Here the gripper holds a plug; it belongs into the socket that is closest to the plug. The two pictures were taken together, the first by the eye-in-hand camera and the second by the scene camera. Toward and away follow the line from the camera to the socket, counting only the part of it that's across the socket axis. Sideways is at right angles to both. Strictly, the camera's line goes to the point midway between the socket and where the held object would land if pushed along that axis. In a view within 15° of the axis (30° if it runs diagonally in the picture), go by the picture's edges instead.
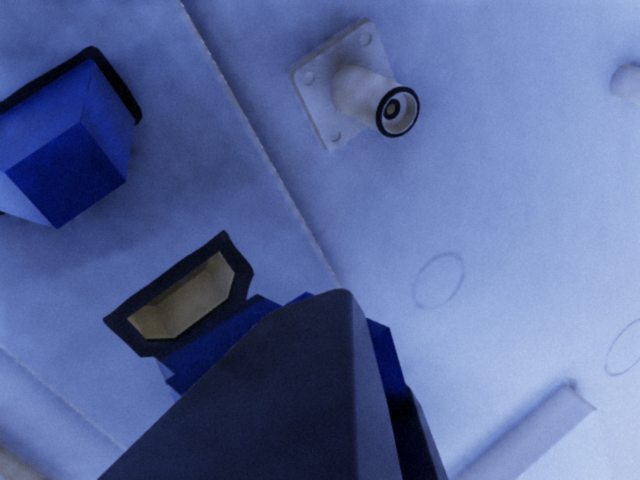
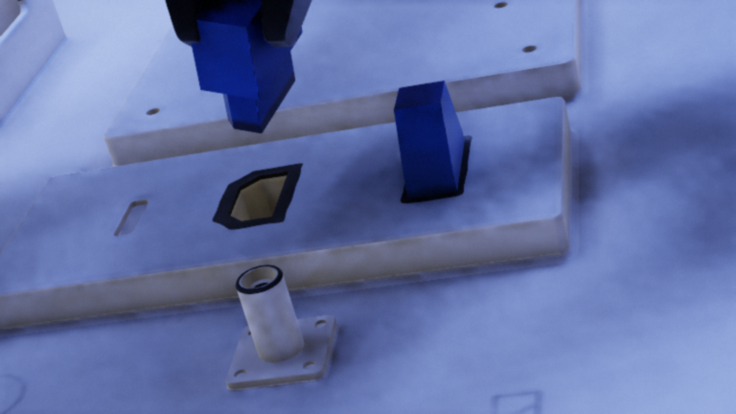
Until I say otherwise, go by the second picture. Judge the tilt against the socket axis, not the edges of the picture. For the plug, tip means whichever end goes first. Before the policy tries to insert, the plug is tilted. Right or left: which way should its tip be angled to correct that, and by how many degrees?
Right, 5 degrees

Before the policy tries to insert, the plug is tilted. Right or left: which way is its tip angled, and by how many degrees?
Left, 5 degrees

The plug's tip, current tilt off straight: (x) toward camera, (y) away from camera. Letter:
y

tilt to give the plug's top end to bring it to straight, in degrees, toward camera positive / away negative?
-16°

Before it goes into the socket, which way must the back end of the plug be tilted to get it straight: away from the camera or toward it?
The back end must be tilted 16° away from the camera.

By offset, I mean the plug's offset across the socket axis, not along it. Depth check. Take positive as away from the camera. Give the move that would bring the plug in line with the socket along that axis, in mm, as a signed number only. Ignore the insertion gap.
+3

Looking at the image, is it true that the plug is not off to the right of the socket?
No

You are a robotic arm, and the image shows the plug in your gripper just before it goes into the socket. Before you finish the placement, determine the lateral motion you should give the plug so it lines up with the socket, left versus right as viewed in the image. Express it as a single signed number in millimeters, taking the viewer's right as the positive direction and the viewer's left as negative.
-6 mm

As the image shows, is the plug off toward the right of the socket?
Yes
